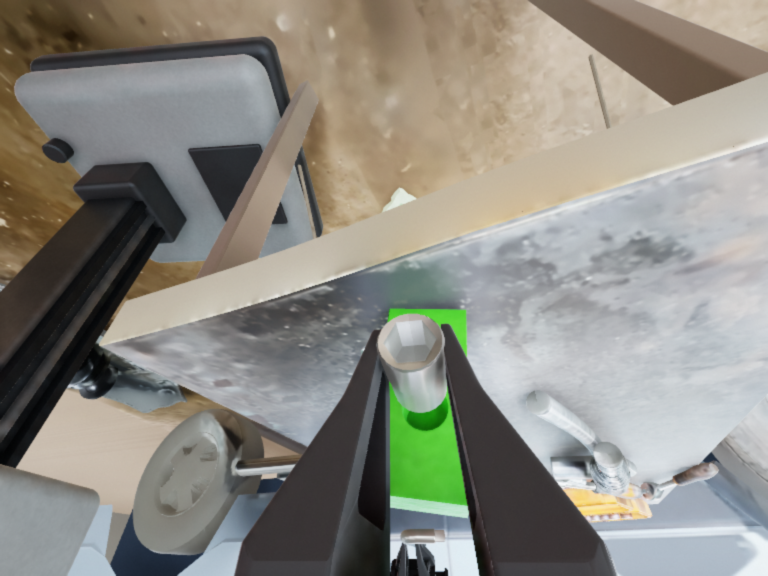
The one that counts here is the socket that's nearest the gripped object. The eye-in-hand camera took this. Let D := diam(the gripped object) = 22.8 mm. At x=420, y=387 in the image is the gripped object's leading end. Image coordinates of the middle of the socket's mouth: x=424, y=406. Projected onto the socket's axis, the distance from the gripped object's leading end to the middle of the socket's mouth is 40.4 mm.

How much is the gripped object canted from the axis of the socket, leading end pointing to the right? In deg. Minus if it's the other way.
0.9
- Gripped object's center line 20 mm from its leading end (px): x=415, y=365
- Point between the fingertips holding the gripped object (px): x=412, y=334
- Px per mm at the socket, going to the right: 1.9
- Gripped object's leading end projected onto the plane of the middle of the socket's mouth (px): x=426, y=420

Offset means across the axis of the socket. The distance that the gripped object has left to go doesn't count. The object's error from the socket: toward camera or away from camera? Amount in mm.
Toward camera, 7 mm.

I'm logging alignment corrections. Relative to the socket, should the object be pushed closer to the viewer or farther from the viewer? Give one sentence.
It should be pushed farther from the viewer.
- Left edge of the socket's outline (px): x=401, y=410

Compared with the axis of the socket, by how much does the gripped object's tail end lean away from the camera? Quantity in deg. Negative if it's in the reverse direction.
-0.3
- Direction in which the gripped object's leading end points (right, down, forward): [0.18, 0.63, 0.76]
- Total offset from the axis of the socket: 7 mm
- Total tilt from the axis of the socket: 0.9 degrees
